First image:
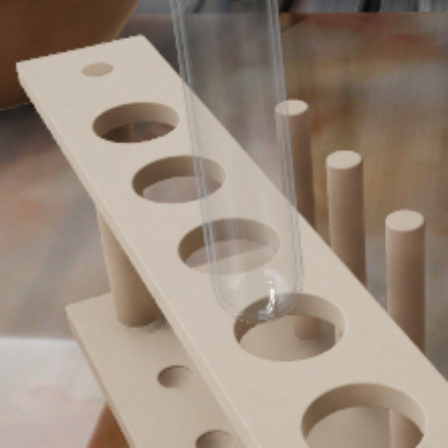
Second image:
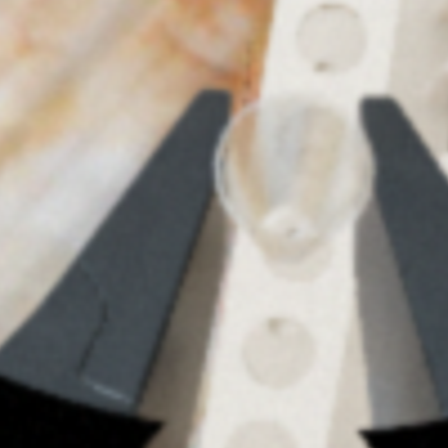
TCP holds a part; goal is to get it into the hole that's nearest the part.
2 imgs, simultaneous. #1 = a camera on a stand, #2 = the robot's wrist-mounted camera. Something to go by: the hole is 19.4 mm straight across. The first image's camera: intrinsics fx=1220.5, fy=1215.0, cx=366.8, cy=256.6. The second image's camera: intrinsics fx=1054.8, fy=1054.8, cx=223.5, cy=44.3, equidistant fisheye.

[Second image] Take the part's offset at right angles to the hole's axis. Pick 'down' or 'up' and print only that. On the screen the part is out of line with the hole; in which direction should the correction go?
down
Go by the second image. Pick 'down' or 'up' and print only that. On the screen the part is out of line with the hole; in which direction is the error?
up
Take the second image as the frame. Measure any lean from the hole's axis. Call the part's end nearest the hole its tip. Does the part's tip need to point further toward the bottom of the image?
No
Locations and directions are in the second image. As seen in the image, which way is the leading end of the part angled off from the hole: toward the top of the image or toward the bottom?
bottom
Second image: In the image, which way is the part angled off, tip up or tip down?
Tip down
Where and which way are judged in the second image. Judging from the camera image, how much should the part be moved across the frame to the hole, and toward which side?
3.4 mm toward the right
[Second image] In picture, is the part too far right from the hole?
No
